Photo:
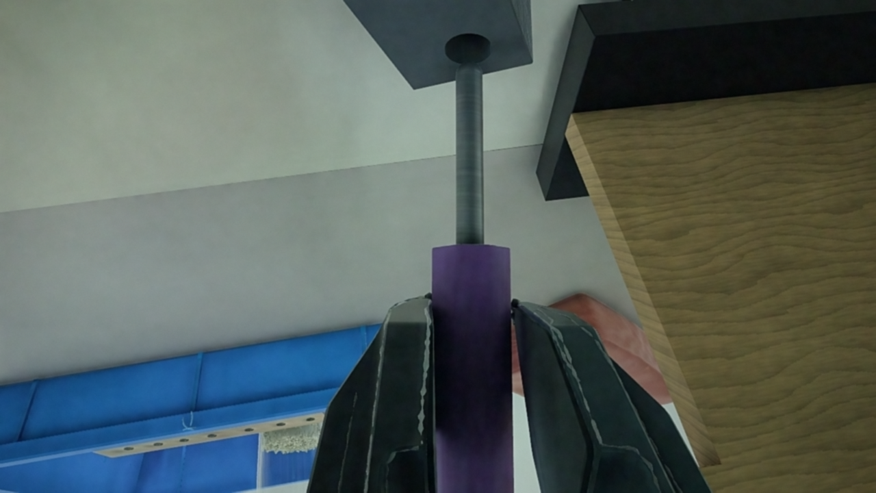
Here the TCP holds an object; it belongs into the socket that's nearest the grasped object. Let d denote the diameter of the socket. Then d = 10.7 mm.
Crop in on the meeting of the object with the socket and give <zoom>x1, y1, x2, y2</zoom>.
<zoom>390, 0, 580, 190</zoom>
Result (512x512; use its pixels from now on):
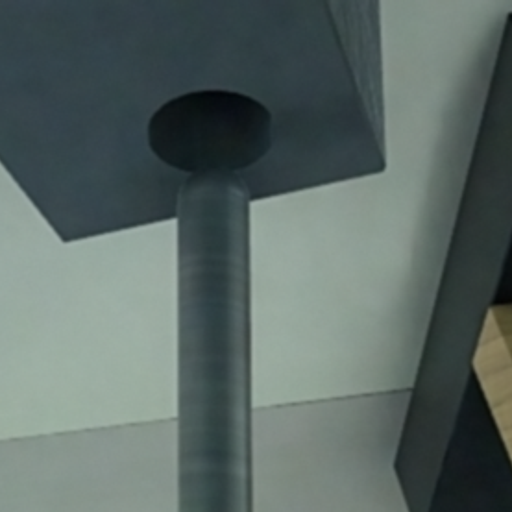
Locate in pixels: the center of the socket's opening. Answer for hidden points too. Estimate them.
[211, 133]
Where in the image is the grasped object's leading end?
[213, 169]
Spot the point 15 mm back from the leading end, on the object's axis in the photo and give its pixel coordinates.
[214, 343]
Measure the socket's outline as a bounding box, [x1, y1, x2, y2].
[146, 90, 275, 173]
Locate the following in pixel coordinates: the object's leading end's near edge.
[213, 153]
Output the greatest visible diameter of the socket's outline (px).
129
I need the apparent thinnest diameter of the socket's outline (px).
83
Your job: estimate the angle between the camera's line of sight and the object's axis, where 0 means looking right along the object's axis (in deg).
62
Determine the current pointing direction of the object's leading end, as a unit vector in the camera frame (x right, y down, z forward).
[0.00, -0.99, 0.14]
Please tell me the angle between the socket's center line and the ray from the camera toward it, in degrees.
53
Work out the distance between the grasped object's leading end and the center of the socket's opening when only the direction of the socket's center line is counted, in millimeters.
3.2
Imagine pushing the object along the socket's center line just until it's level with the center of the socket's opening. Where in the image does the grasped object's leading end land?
[213, 136]
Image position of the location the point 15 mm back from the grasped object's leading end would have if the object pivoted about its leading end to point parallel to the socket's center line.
[213, 332]
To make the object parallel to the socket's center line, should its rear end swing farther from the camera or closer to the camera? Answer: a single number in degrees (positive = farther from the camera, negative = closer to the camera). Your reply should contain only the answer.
-8
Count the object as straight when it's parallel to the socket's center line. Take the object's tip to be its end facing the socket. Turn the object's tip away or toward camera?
away
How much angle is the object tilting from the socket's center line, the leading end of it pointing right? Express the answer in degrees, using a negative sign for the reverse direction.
0
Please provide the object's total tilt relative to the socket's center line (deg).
8
